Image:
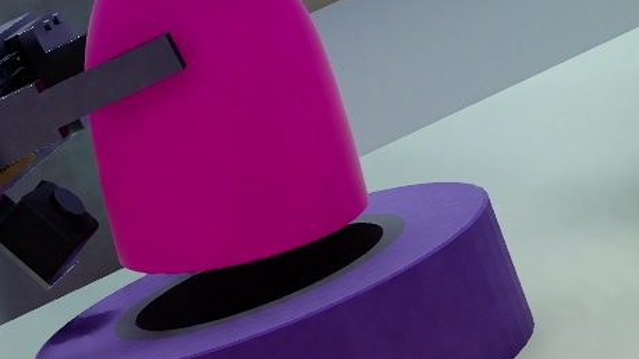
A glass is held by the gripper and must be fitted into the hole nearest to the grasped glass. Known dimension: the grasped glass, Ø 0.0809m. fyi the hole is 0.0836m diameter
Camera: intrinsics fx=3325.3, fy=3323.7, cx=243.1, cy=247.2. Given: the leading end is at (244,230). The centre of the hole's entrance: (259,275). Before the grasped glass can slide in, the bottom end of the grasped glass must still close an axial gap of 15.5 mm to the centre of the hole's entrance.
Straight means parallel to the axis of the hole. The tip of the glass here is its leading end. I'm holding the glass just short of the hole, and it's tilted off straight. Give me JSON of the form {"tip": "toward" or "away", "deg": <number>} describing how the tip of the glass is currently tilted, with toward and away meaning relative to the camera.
{"tip": "away", "deg": 3}
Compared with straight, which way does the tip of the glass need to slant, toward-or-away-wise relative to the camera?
Toward the camera
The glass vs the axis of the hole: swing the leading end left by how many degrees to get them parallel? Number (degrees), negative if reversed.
-7
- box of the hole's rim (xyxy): [135, 222, 383, 330]
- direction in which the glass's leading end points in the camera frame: [0.24, 0.94, 0.25]
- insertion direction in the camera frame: [0.35, 0.91, 0.20]
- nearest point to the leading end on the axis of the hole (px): (241,230)
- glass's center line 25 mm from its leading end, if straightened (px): (216,157)
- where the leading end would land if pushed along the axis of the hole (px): (261,275)
